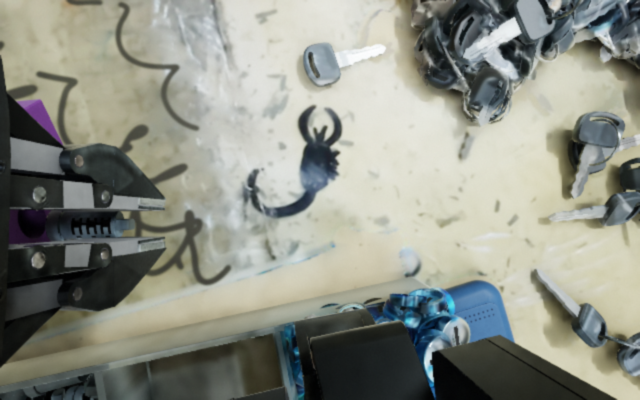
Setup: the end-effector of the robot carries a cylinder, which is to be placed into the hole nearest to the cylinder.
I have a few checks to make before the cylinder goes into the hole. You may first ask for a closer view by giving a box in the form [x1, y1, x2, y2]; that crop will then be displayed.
[0, 150, 210, 360]
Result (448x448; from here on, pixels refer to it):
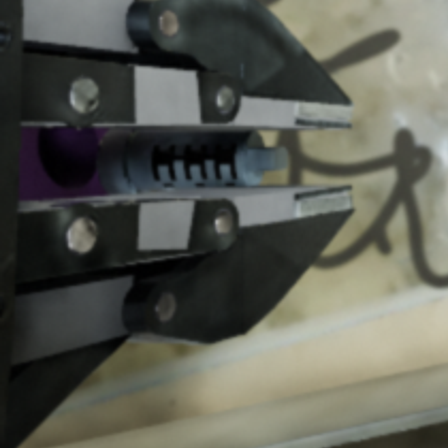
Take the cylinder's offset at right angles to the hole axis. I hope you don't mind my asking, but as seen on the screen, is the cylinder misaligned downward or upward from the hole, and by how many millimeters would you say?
Downward, 3.8 mm
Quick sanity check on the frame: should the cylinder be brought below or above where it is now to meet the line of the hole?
Above
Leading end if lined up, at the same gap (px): (127, 140)
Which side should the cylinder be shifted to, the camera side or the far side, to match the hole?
The far side, 4.2 mm.
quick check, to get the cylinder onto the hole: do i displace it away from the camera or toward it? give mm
away from the camera, 4.2 mm
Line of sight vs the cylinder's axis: 63.3°
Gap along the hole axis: 11.3 mm
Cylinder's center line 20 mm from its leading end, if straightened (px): (219, 148)
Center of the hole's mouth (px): (70, 147)
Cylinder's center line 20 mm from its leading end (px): (224, 159)
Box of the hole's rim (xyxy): [37, 106, 99, 189]
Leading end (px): (116, 160)
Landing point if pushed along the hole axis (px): (57, 167)
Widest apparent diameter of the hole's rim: 84 px
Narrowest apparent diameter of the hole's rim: 61 px
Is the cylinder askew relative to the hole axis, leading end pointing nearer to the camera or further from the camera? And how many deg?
Nearer, 5.1°
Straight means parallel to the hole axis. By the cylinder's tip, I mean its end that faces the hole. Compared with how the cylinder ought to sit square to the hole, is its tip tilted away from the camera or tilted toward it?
Toward it
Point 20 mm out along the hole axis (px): (171, 135)
